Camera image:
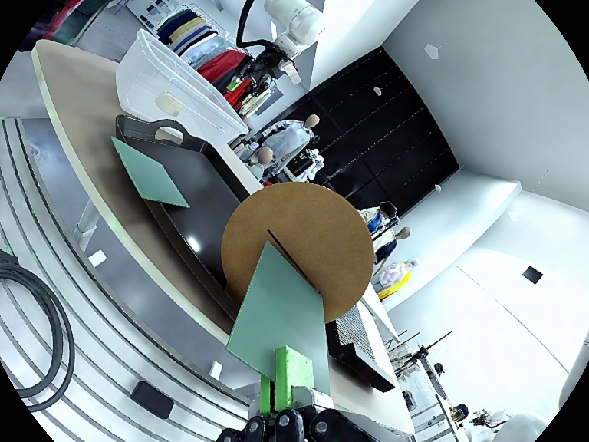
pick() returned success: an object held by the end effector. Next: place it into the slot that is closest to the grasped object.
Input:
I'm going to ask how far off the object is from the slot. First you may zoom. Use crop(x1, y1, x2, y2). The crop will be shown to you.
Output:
crop(210, 170, 410, 370)
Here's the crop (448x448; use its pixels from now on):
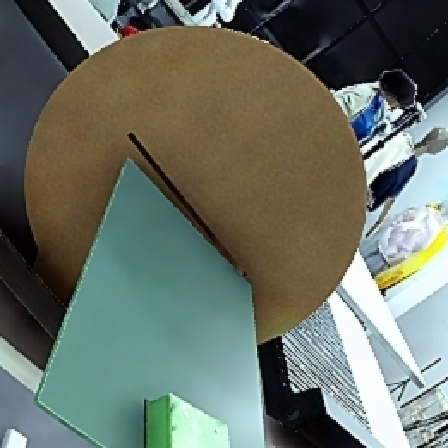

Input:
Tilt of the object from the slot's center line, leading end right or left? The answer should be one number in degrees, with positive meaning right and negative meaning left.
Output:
-7

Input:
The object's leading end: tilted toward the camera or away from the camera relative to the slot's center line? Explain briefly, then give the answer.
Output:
If it were straight, the object would be seen about 23° from end-on
It's seen about 31° from end-on
Its back end leans 31 - 23 = 8° away from the camera, so its leading end points toward the camera
=> toward

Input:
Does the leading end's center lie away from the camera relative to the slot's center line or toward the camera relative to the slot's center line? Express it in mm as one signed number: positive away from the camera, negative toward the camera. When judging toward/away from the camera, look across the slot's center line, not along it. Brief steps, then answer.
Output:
Leading end at (192, 227), slot at (188, 207)
Gap along the axis ≈ 8.0 mm
Pushed straight in, it lands at (194, 220)
Its miss has a component of 9.9 px away from the camera
Scale that way ≈ 2.16 px/mm
Offset = 9.9 / 2.16 = 4.6 mm
=> +4.6

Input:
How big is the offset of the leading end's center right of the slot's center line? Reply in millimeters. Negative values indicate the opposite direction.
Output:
+4.0

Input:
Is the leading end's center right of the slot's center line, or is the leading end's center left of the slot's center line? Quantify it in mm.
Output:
right, 4.0 mm

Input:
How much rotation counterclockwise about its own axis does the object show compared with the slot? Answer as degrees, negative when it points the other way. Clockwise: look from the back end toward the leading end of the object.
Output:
+1

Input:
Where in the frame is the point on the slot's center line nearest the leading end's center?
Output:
(186, 214)

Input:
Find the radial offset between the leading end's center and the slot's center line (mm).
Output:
6.1 mm
